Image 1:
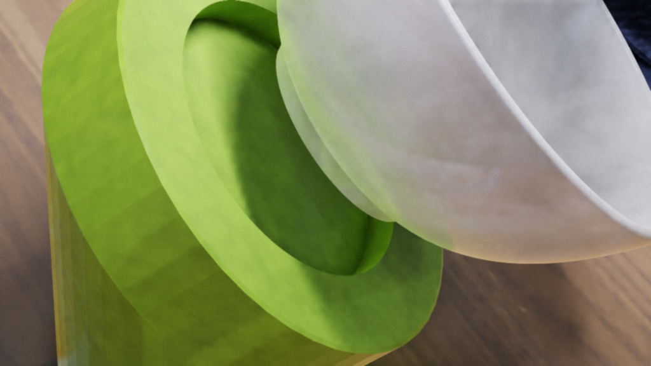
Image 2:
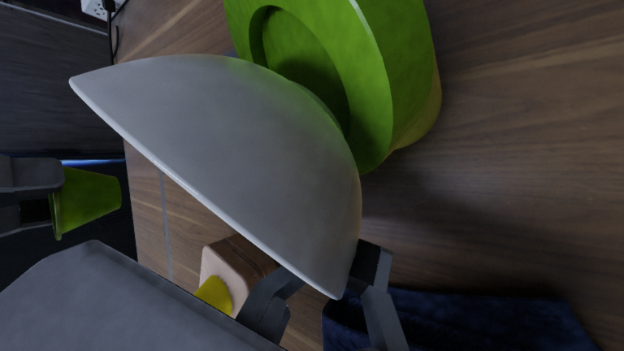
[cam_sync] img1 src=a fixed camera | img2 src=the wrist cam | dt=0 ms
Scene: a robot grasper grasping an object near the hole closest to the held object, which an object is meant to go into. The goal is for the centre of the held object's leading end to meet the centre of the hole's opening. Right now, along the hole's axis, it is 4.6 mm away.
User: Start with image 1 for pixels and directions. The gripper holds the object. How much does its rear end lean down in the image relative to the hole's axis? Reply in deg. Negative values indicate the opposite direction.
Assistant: -1

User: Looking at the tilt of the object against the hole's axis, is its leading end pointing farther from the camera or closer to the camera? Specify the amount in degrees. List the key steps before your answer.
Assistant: If it were straight, the object would be seen about 60° from end-on
It's seen about 69° from end-on
Its rear end leans 69 - 60 = 9° farther from the camera, so its leading end points closer to the camera
Answer: closer, 9°

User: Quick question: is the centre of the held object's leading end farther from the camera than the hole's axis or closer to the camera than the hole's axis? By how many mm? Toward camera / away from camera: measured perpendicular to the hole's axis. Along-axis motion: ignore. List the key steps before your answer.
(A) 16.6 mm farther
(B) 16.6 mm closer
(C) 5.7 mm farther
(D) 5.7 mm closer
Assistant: Image 1: leading end at (343, 130), hole at (293, 135)
Image 2: leading end at (305, 122), hole at (295, 92)
Let g be the gap along the axis, d the offset away from image 1's camera, and s the offset downward in image 1
s ≈ 6.0 mm
In image 1 it looks 12.5 mm out along the axis: 0.86 g + 0.51 d = 12.5
In image 2 it looks 17.6 mm across the axis (down is positive): 0.97 d + 0.25 s = 17.6
Solving: g = 4.7 mm, d = 16.6 mm
Answer: A

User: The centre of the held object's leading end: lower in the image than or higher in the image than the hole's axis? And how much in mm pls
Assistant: lower, 6.0 mm
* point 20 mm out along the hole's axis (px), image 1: (348, 100)
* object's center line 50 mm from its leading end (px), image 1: (490, 35)
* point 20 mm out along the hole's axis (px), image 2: (269, 110)
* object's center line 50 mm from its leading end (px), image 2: (248, 183)
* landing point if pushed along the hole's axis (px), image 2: (310, 118)
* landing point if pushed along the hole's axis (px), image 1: (330, 137)
